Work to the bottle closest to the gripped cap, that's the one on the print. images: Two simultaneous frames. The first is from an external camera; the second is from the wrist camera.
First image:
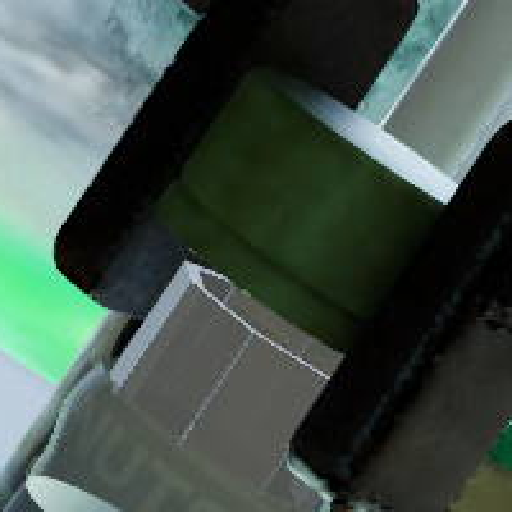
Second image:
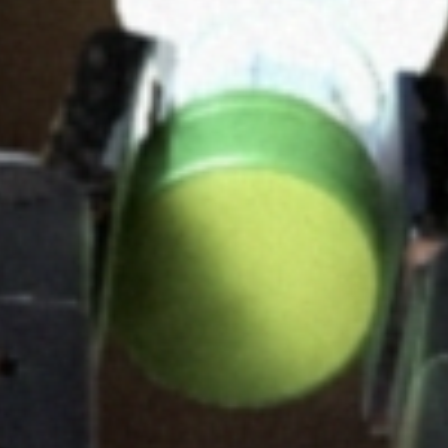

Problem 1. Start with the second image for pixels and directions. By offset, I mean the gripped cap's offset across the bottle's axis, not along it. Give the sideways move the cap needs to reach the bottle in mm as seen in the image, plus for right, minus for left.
+1.6 mm

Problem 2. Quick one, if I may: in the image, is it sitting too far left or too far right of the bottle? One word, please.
left

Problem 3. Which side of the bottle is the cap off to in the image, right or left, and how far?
Left, 1.6 mm

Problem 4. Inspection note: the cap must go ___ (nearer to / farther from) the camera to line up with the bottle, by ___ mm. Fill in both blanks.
Nearer to, 1.7 mm
